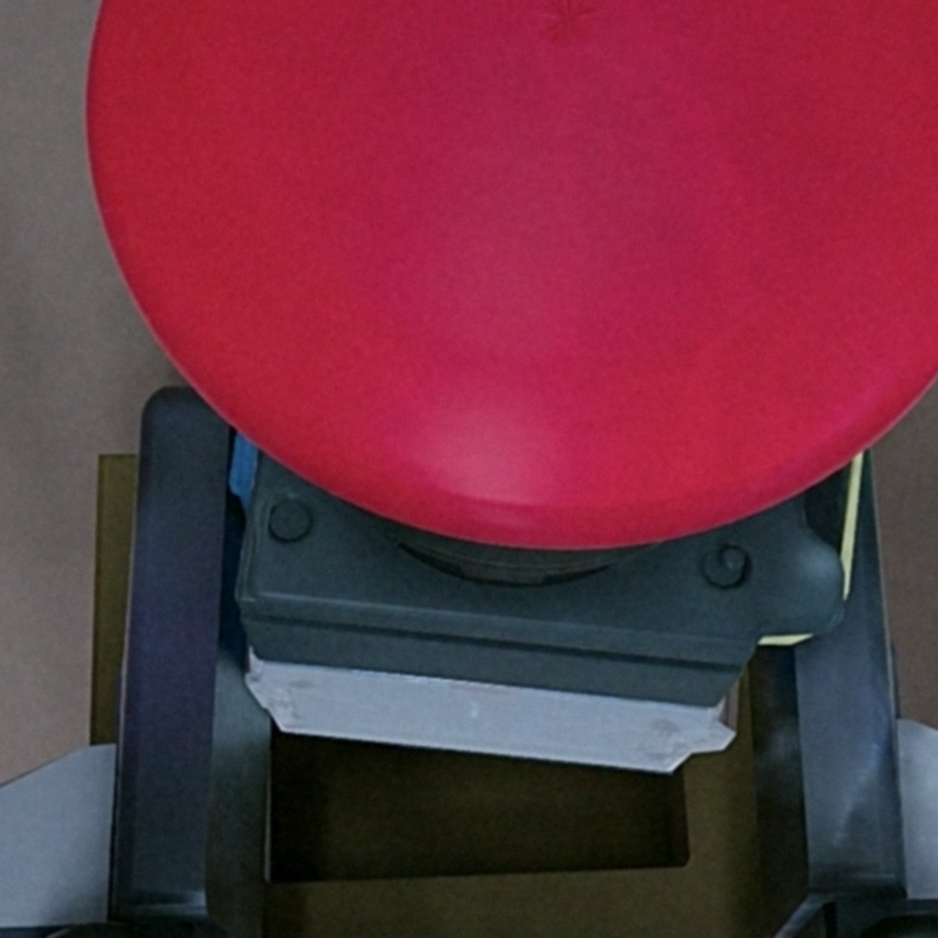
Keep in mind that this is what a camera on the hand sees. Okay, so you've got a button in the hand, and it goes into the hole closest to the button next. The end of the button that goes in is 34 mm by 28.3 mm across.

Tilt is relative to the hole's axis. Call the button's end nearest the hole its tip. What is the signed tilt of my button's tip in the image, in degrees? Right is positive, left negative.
2.1°
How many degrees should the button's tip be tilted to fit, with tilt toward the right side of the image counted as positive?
-2.1°
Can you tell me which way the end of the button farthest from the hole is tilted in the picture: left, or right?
Left
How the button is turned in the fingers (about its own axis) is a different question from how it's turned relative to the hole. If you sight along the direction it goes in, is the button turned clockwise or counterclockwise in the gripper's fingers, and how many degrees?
Clockwise, 6.2 degrees
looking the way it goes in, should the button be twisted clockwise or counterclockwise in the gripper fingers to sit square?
counterclockwise
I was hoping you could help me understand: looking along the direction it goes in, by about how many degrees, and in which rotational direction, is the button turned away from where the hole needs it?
8.2° clockwise
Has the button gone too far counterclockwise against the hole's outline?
No
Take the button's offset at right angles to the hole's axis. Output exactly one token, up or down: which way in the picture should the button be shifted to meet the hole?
down
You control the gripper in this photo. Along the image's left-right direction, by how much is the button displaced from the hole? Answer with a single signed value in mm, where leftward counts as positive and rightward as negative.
-1 mm
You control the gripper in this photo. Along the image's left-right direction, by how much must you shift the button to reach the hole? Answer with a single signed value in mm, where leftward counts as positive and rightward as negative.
+1 mm
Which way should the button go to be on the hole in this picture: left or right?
left
